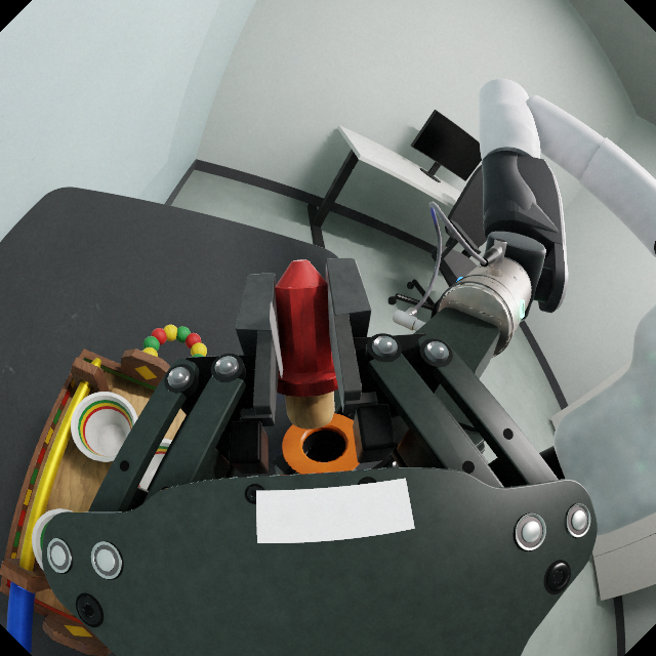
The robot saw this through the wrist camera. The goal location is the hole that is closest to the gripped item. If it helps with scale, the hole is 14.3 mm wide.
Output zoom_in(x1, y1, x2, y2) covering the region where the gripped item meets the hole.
zoom_in(140, 160, 460, 480)
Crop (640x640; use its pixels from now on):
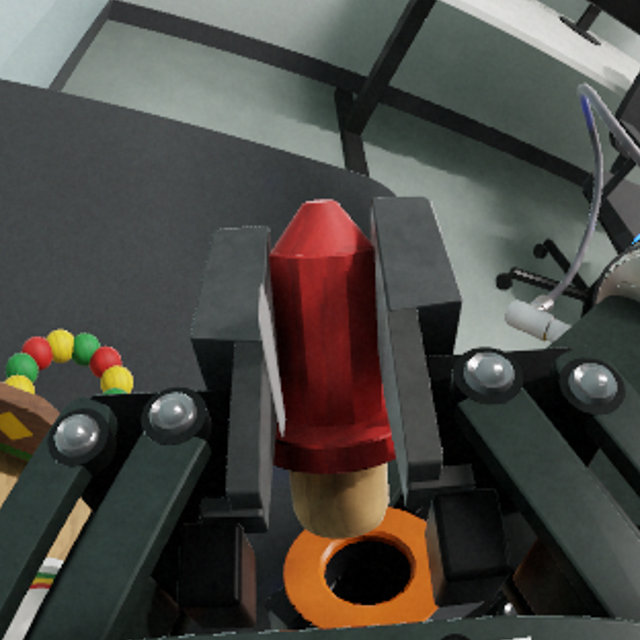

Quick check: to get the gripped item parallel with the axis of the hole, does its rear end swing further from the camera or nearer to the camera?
nearer

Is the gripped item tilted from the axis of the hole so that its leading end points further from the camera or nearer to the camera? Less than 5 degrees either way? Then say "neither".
nearer

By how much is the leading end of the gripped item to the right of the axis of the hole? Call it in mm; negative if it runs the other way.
-3.1

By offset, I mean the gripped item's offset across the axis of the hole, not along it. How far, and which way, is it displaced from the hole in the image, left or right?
3.1 mm left

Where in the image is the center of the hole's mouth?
(367,566)

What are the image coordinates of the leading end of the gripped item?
(341,515)

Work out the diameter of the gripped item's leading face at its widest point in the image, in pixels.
90 px

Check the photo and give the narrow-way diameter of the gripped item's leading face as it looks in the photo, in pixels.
49 px

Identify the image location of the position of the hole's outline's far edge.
(363,532)

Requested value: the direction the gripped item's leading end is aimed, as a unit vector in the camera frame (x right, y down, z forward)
[0.04, 0.95, 0.29]

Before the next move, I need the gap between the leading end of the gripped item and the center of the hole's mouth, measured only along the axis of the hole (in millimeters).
13.3 mm

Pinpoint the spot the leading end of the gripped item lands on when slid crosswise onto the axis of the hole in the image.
(362,514)

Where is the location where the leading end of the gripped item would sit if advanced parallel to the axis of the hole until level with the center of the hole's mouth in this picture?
(348,568)
